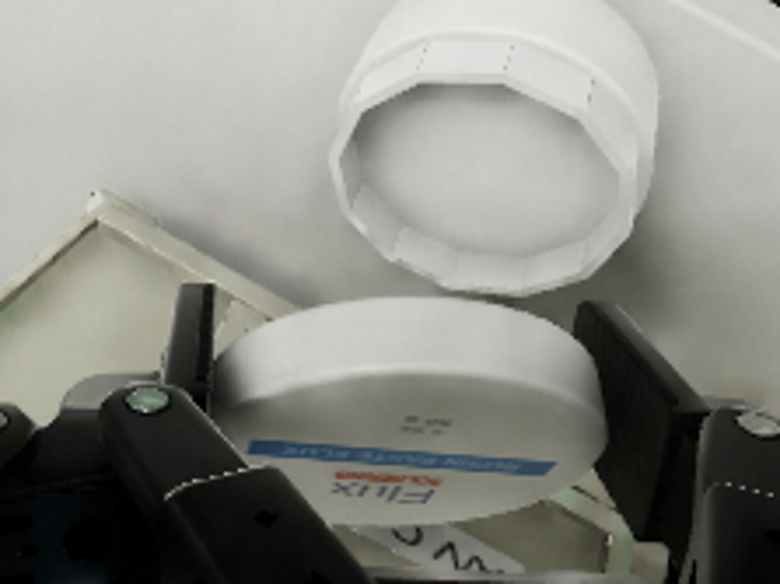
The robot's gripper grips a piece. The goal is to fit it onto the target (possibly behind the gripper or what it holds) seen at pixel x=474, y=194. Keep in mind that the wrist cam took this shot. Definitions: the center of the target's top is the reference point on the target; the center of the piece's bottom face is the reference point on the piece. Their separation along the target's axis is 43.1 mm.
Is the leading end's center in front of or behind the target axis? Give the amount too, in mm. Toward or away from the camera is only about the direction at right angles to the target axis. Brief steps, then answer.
Leading end at (395, 391), target at (474, 194)
Gap along the axis ≈ 43.1 mm
Pushed straight on, it lands at (452, 212)
Its miss has a component of 22.6 px away from the viewer
Scale that way ≈ 3.69 px/mm
Offset = 22.6 / 3.69 = 6.1 mm
Final answer: Behind, 6.1 mm
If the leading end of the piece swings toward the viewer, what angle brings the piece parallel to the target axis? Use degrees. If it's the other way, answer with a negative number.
-6
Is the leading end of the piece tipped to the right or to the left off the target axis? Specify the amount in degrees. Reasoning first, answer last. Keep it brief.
Leading end at (395, 391)
10 mm back along its center line: (399, 448)
If it were straight, that would be at (379, 442)
The difference has a component of 21.0 px to the right
At about 6.39 px/mm, that's 21.0 / 6.39 = 3.3 mm
Its back end leans asin(3.3 / 10) = 19° that way, so its leading end points to the left
Final answer: Left, 19°
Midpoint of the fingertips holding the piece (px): (388, 330)
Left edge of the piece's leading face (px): (202, 387)
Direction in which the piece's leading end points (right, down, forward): [0.01, -0.82, 0.57]
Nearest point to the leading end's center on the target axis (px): (419, 377)
